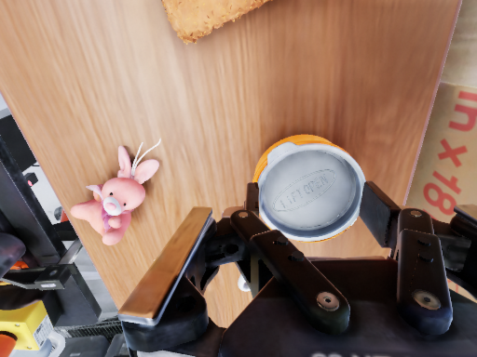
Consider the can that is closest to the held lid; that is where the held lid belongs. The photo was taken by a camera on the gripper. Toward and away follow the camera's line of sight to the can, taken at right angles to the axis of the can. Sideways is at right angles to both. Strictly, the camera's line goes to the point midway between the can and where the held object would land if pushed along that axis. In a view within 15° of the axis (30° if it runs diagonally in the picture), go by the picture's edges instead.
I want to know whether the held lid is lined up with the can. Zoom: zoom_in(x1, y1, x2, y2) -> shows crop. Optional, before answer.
zoom_in(210, 30, 450, 270)
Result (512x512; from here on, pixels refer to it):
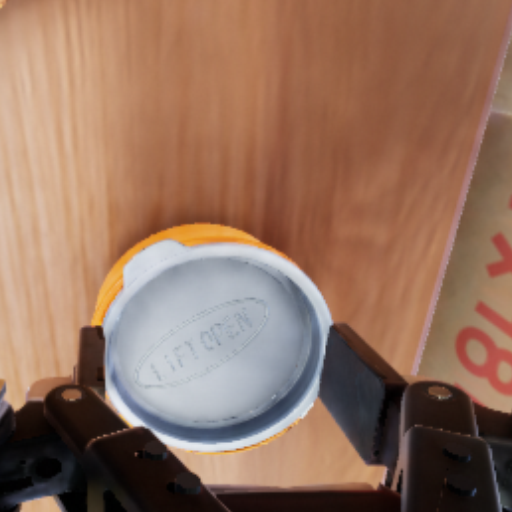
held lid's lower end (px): [207, 343]
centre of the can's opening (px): [227, 384]
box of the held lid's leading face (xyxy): [107, 246, 311, 427]
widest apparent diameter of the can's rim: 190 px
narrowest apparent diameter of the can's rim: 142 px
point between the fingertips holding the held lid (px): [206, 343]
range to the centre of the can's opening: 19.6 cm
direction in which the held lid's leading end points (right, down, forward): [0.06, -0.39, 0.92]
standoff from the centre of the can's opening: 9 mm
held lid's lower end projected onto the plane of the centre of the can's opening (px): [201, 328]
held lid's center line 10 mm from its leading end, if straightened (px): [215, 362]
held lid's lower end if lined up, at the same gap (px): [234, 401]
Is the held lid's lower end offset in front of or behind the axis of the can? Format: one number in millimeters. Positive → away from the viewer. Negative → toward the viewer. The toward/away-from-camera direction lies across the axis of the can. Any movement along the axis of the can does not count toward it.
-25
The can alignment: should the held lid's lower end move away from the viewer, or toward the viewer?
away
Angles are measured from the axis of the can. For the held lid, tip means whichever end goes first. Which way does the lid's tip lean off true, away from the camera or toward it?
Away
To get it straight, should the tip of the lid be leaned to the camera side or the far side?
Lean it 9° to the camera side.
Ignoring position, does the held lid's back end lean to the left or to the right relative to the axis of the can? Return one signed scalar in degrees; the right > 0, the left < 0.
0
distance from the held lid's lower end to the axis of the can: 25 mm
